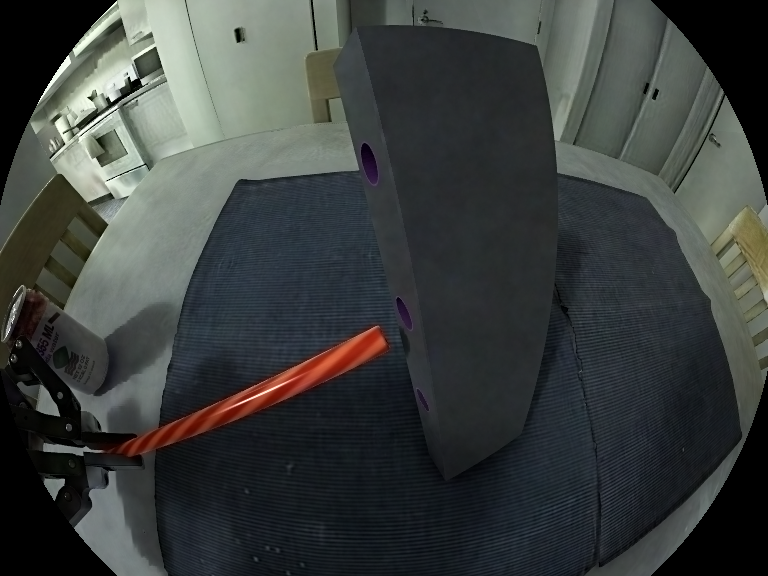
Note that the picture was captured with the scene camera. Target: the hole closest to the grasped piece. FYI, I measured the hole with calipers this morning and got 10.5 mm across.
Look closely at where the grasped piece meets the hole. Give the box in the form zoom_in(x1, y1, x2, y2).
zoom_in(300, 240, 450, 390)
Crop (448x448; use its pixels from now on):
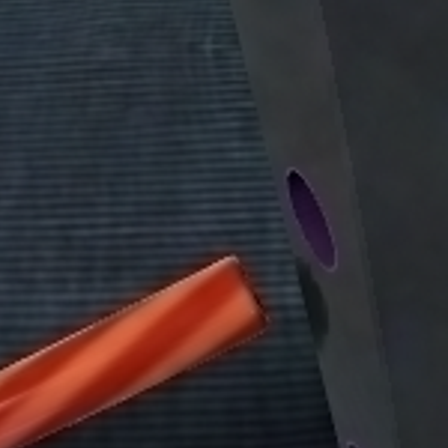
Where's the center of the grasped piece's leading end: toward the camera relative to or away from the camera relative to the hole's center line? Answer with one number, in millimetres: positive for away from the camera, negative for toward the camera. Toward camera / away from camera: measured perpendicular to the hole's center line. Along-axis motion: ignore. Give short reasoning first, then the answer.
Leading end at [252, 290], hole at [310, 220]
Gap along the axis ≈ 7.4 mm
Pushed straight in, it lands at [315, 263]
Its miss has a component of 12.0 px away from the camera
Scale that way ≈ 2.34 px/mm
Offset = 12.0 / 2.34 = 5.1 mm
So: +5.1
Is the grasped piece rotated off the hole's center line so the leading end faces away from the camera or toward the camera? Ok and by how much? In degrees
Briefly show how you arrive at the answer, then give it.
If it were straight, the grasped piece would be seen about 81° from end-on
It's seen about 93° from end-on
Its tail end leans 93 - 81 = 12° away from the camera, so its leading end points toward the camera
So: 12° toward
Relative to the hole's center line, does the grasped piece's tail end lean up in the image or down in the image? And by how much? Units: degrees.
4° down
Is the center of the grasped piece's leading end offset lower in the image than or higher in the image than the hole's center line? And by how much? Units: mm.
4.3 mm lower
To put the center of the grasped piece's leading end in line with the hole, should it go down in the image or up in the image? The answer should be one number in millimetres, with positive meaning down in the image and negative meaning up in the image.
-4.3
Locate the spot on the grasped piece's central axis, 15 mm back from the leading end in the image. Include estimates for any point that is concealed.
[126, 353]
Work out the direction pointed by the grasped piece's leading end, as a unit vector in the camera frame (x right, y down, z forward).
[0.89, -0.46, 0.02]
